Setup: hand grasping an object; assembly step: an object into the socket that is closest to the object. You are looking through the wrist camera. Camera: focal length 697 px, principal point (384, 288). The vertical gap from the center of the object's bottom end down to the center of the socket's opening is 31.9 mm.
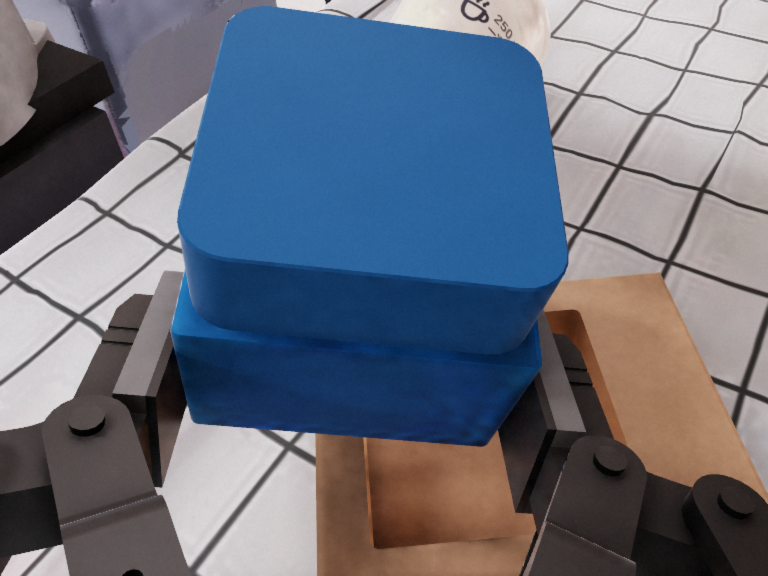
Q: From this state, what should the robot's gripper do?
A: Tilt the object's top 10.7° to the left and 8.9° away from the viewer, pivoting on its leading end. Twist it 5.8° anticlockwise, as seen from its top. Shift the object 33.3 mm to the right and 8.8 mm toward the viewer. Then slide it straight in.
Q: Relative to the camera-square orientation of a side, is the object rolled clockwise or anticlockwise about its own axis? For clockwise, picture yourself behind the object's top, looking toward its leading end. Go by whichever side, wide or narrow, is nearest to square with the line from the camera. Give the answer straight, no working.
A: anticlockwise
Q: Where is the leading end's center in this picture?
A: (350, 308)
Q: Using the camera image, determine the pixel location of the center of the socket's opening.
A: (487, 414)
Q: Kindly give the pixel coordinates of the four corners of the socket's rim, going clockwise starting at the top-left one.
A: (356, 329), (578, 308), (654, 522), (370, 550)
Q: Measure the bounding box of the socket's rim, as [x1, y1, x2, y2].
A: [356, 308, 654, 550]
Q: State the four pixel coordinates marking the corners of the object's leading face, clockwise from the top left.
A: (234, 192), (476, 219), (489, 448), (188, 423)
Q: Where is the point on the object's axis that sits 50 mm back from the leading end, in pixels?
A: (378, 159)
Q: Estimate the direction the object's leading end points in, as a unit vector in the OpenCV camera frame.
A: [-0.13, 0.55, 0.82]
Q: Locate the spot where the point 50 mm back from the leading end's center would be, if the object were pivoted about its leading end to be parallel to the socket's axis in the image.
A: (328, 128)
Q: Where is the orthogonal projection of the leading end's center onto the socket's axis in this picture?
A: (496, 336)
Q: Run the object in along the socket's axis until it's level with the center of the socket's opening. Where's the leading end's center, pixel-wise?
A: (360, 386)
